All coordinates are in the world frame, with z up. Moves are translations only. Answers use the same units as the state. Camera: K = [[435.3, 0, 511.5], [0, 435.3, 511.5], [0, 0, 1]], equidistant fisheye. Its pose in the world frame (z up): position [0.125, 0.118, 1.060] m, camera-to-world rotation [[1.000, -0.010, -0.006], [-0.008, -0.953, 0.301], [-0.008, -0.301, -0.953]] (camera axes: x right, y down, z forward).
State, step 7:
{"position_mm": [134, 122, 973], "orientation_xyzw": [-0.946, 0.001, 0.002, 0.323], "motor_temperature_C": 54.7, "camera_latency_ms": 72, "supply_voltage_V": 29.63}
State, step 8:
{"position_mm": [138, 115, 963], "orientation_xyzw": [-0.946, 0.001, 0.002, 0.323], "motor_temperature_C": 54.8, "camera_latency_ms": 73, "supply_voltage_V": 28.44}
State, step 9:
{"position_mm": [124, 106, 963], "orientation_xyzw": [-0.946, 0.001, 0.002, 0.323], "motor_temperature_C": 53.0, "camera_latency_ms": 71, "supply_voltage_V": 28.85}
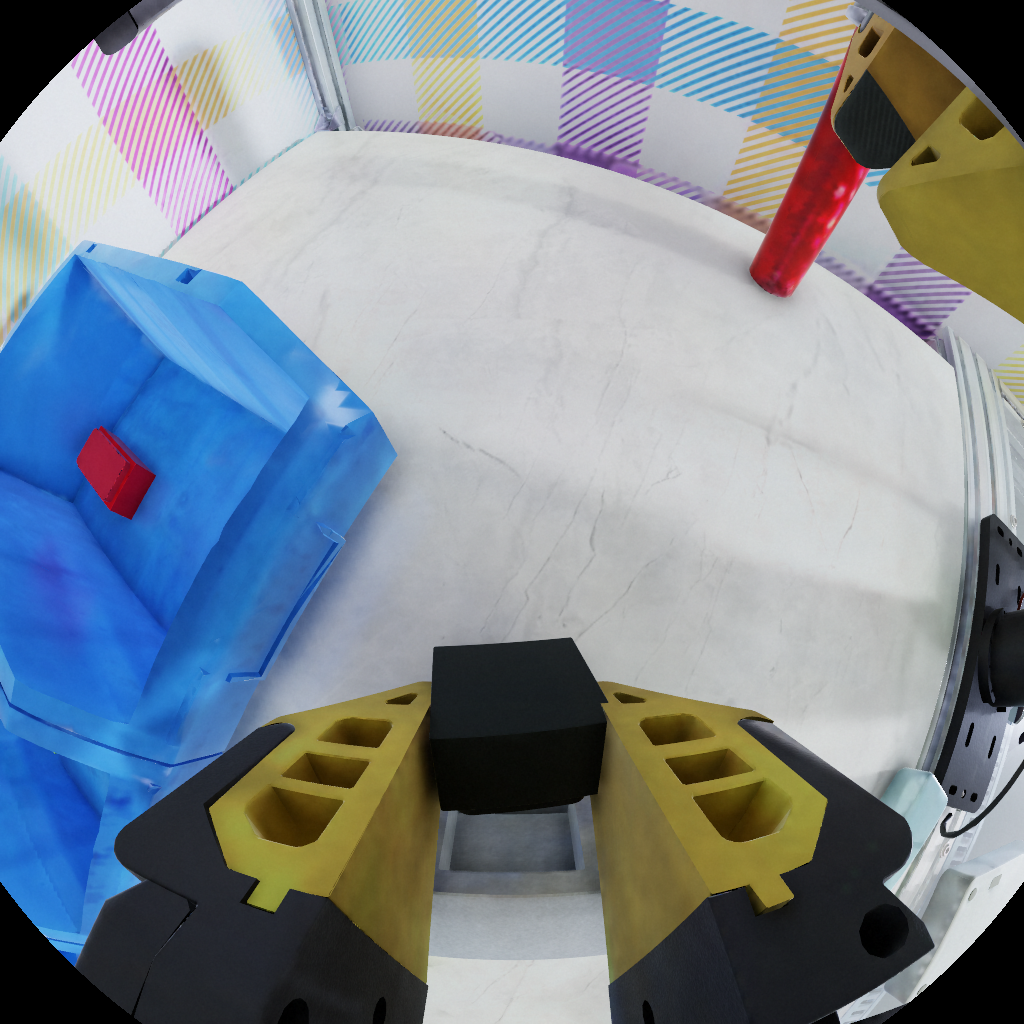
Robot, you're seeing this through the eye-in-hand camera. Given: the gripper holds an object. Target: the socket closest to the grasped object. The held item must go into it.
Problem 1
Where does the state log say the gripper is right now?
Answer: [124, 106, 963]
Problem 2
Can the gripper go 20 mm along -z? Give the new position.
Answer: [124, 106, 943]
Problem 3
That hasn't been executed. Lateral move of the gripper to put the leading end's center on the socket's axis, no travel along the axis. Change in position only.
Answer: [-1, 1, -2]
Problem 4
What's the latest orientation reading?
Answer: [-0.946, 0.001, 0.002, 0.323]
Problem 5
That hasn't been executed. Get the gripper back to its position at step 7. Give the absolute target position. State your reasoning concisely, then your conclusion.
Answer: Now at [124, 106, 963]
Move by [10, 16, 10]
x: 124 + 10 = 134
y: 106 + 16 = 122
z: 963 + 10 = 973
Final answer: [134, 122, 973]
